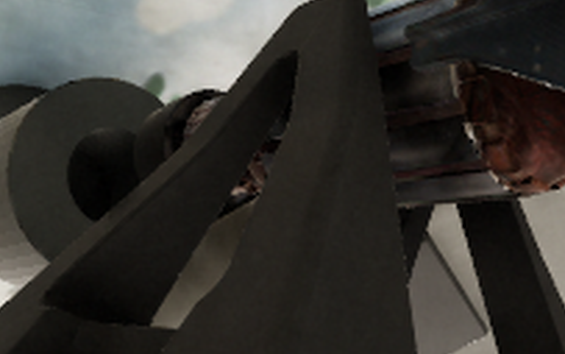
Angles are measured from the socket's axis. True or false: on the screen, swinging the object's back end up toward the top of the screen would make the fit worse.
False
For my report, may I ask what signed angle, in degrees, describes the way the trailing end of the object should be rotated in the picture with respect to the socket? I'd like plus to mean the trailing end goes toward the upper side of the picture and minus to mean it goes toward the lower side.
+3°
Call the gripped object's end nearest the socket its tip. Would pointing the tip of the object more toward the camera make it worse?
No
